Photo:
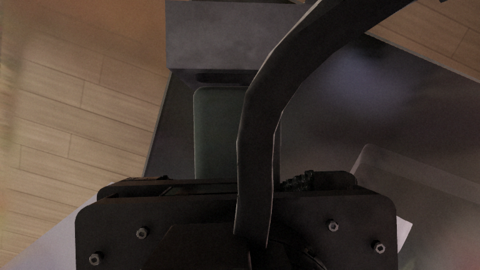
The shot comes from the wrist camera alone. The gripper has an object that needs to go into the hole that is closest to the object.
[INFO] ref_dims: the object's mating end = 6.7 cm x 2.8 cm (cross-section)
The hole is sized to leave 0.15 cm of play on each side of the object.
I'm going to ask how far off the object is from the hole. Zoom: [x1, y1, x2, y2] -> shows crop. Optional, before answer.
[100, 0, 310, 210]
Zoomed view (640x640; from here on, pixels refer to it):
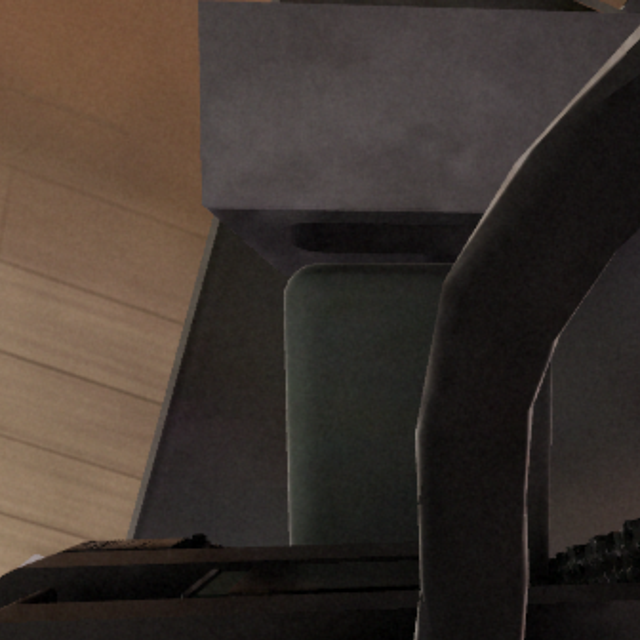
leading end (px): (419, 267)
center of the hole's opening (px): (422, 240)
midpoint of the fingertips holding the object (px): (420, 596)
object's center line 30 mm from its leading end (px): (419, 383)
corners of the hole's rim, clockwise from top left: (273, 222), (573, 226), (541, 255), (299, 252)
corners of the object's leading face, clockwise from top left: (297, 259), (540, 260), (524, 273), (311, 273)
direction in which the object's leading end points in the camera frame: [0.00, -1.00, -0.08]
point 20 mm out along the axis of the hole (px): (422, 317)
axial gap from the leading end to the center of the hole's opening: 7 mm
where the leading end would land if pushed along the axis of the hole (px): (419, 238)
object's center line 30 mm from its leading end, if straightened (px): (418, 383)

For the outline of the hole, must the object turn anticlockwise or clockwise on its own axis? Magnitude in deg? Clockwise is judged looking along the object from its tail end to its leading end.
clockwise, 1°

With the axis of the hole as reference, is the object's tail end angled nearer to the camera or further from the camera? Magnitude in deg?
further, 1°

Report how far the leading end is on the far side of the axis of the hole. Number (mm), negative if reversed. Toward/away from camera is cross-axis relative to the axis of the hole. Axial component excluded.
-2
